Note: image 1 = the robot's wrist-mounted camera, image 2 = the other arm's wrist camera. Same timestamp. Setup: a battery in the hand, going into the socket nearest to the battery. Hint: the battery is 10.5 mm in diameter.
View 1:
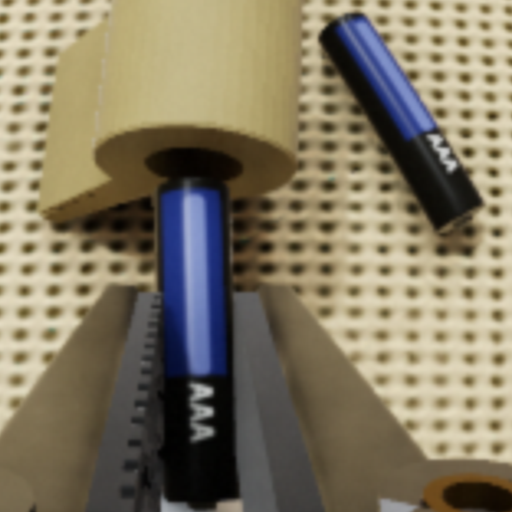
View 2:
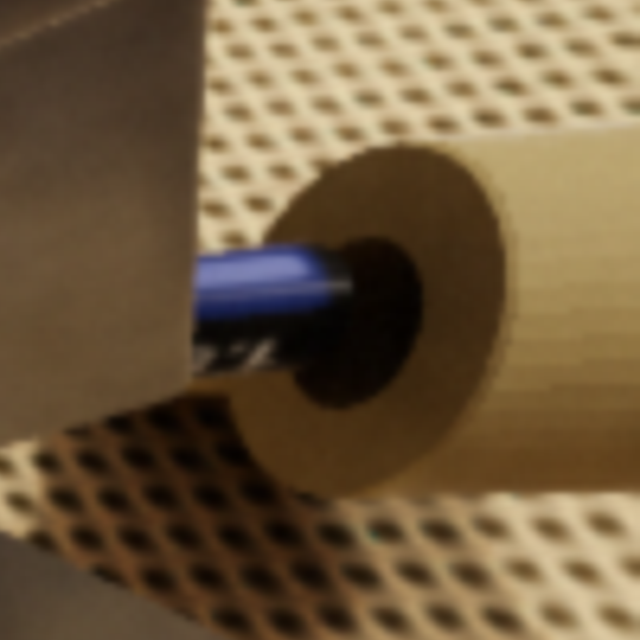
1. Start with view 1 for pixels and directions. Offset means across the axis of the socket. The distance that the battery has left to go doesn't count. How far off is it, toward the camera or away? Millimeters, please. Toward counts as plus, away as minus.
+2.4 mm

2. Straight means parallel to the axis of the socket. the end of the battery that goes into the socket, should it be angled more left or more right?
right

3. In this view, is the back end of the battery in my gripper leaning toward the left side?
No
